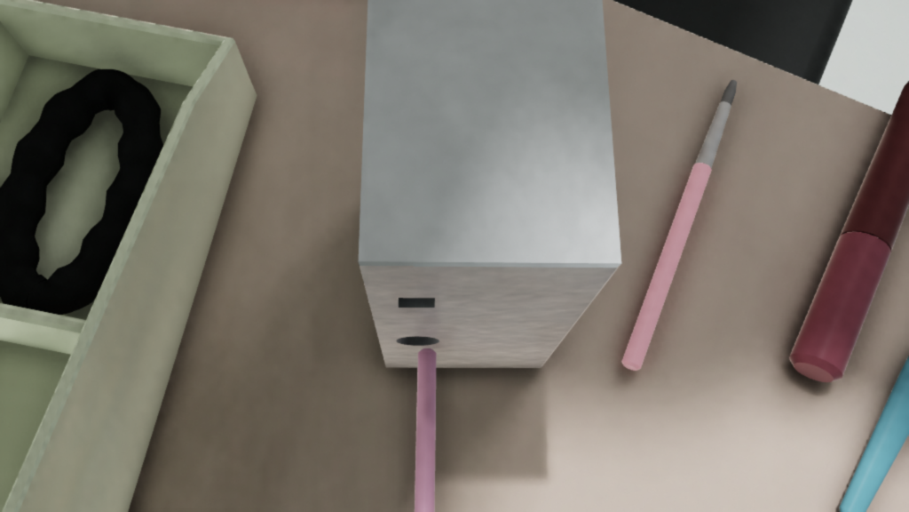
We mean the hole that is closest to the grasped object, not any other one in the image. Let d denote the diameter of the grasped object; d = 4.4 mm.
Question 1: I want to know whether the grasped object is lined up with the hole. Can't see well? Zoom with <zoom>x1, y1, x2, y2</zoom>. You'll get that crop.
<zoom>320, 330, 500, 510</zoom>
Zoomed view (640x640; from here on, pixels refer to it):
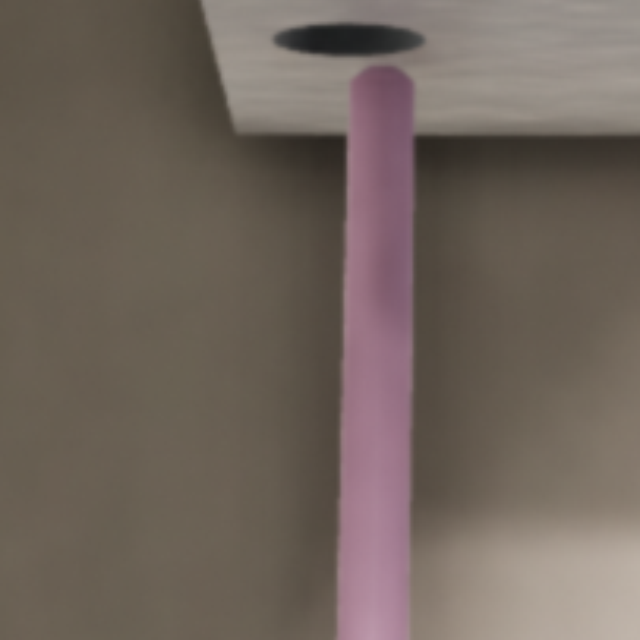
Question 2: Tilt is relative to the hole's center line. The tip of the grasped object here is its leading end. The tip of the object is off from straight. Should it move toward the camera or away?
toward
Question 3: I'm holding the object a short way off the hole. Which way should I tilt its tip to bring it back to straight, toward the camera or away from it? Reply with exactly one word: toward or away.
toward
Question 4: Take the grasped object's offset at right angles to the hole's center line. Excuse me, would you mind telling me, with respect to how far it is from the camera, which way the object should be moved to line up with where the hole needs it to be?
Nearer the camera
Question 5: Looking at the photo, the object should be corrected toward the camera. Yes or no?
Yes
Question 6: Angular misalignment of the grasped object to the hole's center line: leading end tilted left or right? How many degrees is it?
0.5° right
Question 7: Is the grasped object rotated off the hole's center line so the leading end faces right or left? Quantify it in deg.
0.5° right
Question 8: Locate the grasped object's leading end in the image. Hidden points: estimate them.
(382, 72)
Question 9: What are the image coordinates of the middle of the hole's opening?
(349, 40)
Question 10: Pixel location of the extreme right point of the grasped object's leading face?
(415, 73)
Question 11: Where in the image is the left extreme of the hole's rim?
(272, 39)
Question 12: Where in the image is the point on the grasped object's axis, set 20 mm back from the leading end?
(377, 365)
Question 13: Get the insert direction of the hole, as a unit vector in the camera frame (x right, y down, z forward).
[0.00, -0.95, 0.31]
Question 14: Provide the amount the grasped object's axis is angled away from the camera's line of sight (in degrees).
68.3
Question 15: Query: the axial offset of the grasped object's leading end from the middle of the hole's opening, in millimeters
1.3
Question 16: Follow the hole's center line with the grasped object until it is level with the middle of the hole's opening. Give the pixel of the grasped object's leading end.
(382, 53)
